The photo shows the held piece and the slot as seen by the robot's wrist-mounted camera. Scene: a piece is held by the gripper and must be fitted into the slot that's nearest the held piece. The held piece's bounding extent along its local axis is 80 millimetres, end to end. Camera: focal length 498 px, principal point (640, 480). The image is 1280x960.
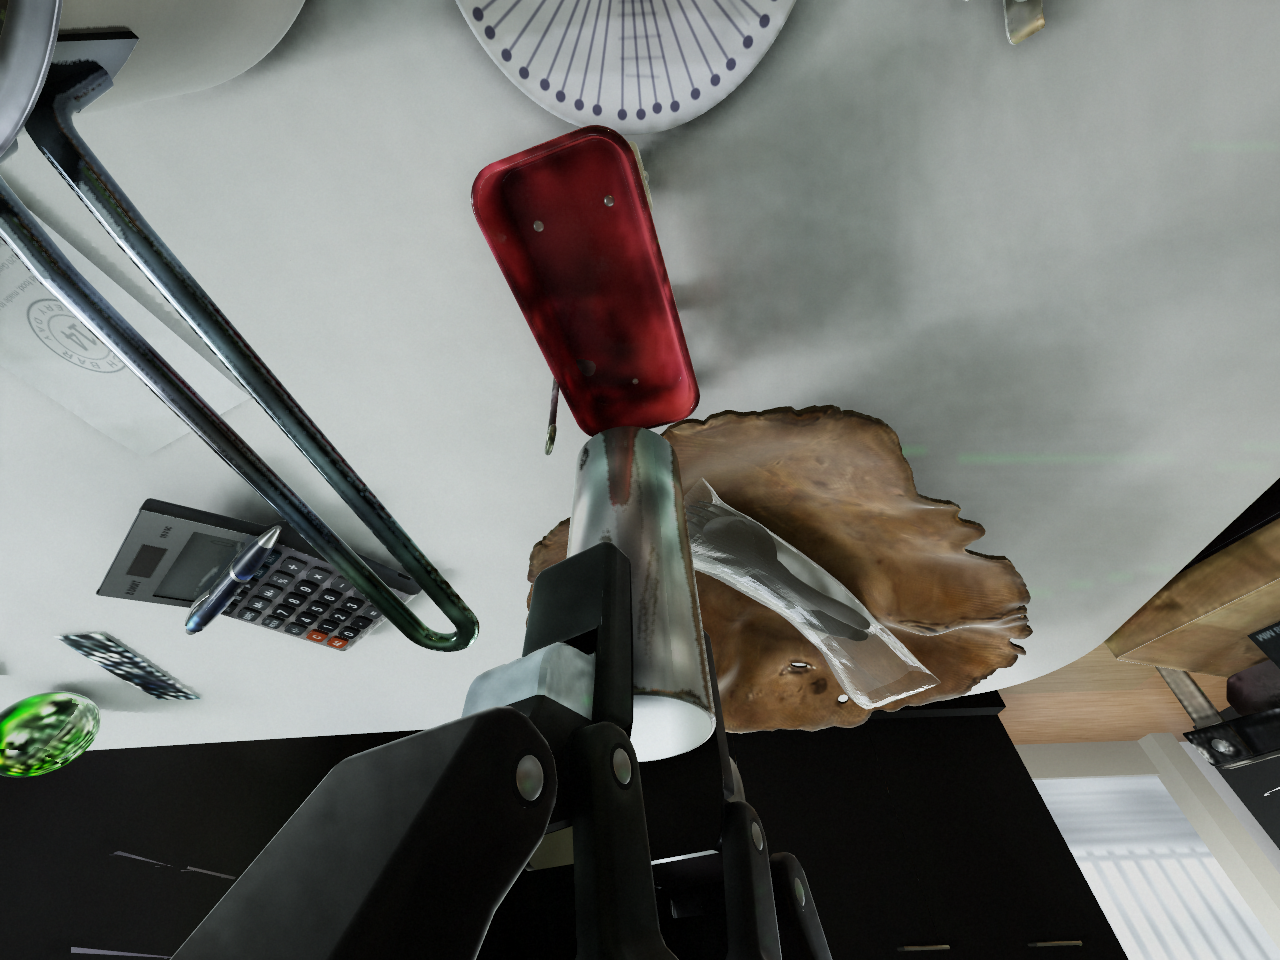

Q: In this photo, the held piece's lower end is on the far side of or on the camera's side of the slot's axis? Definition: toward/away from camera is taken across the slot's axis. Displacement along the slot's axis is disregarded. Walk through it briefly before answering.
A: Leading end at (627, 467), slot at (601, 316)
Gap along the axis ≈ 38.1 mm
Pushed straight in, it lands at (627, 399)
Its miss has a component of 81.2 px away from the camera
Scale that way ≈ 2.56 px/mm
Offset = 81.2 / 2.56 = 31.7 mm
=> far side
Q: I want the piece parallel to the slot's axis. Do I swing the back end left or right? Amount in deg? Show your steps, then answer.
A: Leading end at (627, 467)
50 mm back along its center line: (630, 600)
If it were straight, that would be at (628, 604)
The difference has a component of 2.0 px right
At about 4.15 px/mm, that's 2.0 / 4.15 = 0.5 mm
Its back end leans asin(0.5 / 50) = 1° that way, so its leading end points left
=> 1° left
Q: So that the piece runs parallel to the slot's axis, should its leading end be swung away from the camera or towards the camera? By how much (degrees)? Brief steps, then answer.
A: Leading end at (627, 467)
50 mm back along its center line: (630, 600)
If it were straight, that would be at (628, 604)
The difference has a component of 3.5 px towards the camera
At about 2.36 px/mm, that's 3.5 / 2.36 = 1.5 mm
Its back end leans asin(1.5 / 50) = 2° that way, so its leading end points away from the camera
=> 2° towards
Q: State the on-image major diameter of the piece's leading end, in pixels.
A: 102
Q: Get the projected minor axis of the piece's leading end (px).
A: 79
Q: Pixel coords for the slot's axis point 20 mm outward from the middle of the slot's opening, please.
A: (599, 346)
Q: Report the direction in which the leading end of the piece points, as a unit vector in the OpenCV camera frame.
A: [-0.03, -0.66, 0.75]
